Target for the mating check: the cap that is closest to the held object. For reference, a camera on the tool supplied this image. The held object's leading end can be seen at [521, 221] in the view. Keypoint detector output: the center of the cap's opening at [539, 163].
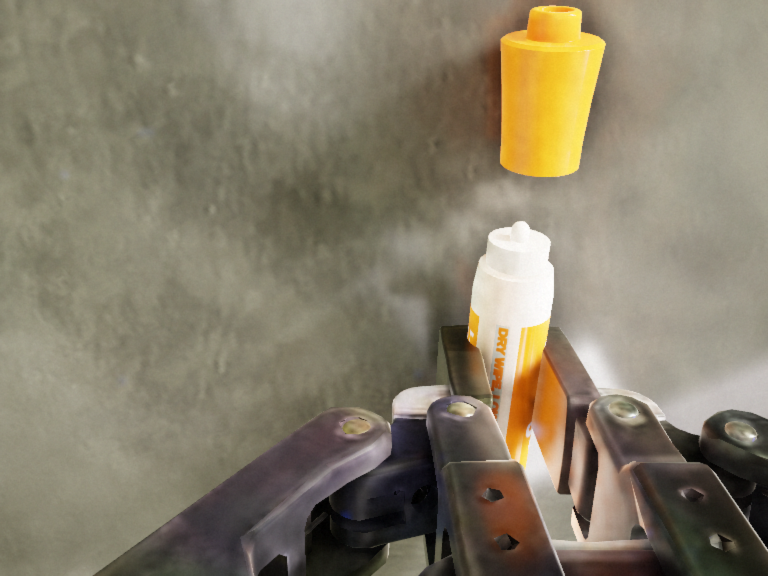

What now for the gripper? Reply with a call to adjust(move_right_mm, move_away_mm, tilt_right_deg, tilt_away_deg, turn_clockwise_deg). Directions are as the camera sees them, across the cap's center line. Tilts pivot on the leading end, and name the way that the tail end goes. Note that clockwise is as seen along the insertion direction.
adjust(2.2, 3.3, 2, 2, 0)
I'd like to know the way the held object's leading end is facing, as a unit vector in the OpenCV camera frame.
[0.03, -0.88, -0.47]
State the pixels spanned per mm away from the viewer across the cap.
1.7
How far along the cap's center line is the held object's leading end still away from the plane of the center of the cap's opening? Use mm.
11.5 mm
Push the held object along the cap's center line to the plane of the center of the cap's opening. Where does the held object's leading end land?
[527, 168]
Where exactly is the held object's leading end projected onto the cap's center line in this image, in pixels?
[533, 216]
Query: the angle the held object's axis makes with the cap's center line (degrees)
3 deg
